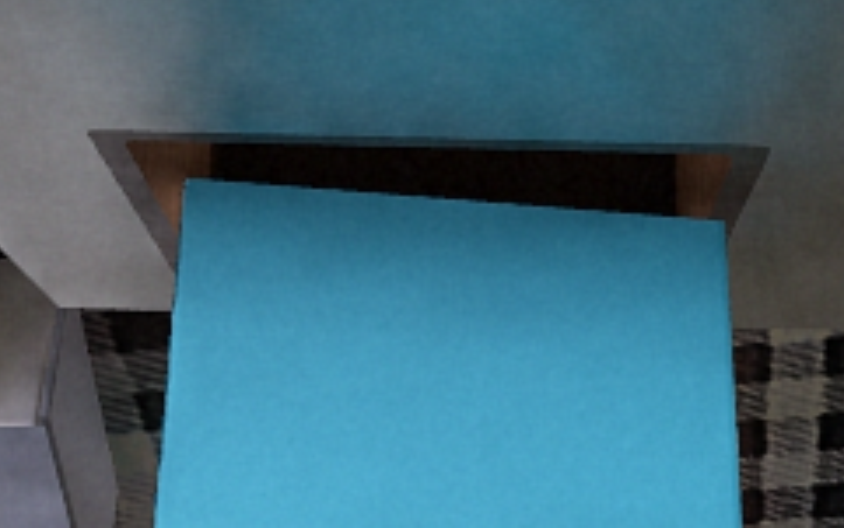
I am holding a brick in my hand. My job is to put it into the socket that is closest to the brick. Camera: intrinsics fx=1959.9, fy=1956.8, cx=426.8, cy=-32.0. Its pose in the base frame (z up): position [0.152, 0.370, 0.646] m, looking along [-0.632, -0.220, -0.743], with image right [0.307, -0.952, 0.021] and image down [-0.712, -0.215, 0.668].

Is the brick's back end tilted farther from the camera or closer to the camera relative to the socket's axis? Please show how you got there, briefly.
If it were straight, the brick would be seen about 77° from end-on
It's seen about 70° from end-on
Its back end leans 77 - 70 = 7° closer to the camera, so its leading end points farther from the camera
Answer: Closer
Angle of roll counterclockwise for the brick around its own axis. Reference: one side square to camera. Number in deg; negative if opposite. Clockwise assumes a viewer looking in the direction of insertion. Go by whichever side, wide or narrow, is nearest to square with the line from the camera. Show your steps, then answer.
Across its leading end, its midline runs from [177, 270] to [669, 304]
Square to the camera, that would run from [178, 278] to [673, 296]
So it's rolled about 5° clockwise
Answer: -5
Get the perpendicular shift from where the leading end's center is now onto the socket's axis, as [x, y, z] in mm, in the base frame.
[0.2, -0.3, 0.1]
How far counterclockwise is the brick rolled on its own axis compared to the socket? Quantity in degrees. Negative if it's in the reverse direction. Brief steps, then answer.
Across its leading end, its midline runs from [177, 270] to [669, 304]
Matched to the socket, that would run from [180, 282] to [674, 292]
So it's rolled about 8° clockwise
Answer: -8
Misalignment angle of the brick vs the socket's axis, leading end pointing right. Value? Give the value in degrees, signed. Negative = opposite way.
0
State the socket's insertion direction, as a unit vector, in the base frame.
[0.44, 0.08, -0.90]
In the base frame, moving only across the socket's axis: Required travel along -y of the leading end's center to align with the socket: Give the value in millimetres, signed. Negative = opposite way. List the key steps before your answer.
Move right ≈ 0.3 mm, along [0.28, -0.96, 0.05]
Move farther from the camera ≈ -0.1 mm, along [-0.85, -0.28, -0.44]
y: 0.3 × -0.96 + -0.1 × -0.28 = -0.3 mm
Answer: 0.3
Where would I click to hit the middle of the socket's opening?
[432, 224]
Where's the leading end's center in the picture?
[425, 287]
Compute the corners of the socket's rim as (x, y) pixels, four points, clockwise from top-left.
[113, 138], [733, 154], [683, 292], [203, 278]
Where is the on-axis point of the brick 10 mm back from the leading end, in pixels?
[420, 439]
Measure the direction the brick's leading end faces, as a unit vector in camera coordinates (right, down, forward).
[0.03, -0.87, 0.48]
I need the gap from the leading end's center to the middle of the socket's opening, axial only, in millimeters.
4.2 mm
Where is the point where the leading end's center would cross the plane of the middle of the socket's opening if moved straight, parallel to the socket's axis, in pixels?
[428, 224]
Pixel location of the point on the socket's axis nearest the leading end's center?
[430, 287]
